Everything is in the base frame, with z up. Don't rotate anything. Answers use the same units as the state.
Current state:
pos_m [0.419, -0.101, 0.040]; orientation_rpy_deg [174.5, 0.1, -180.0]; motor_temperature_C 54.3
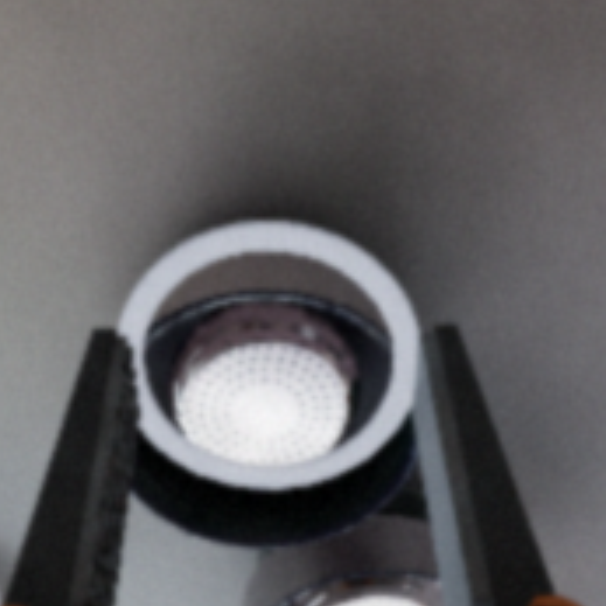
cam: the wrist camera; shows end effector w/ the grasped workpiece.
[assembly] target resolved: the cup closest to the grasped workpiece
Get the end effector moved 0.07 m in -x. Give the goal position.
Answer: [0.349, -0.101, 0.040]
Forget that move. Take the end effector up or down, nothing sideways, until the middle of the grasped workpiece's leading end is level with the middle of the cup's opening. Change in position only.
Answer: [0.000, 0.000, -0.005]
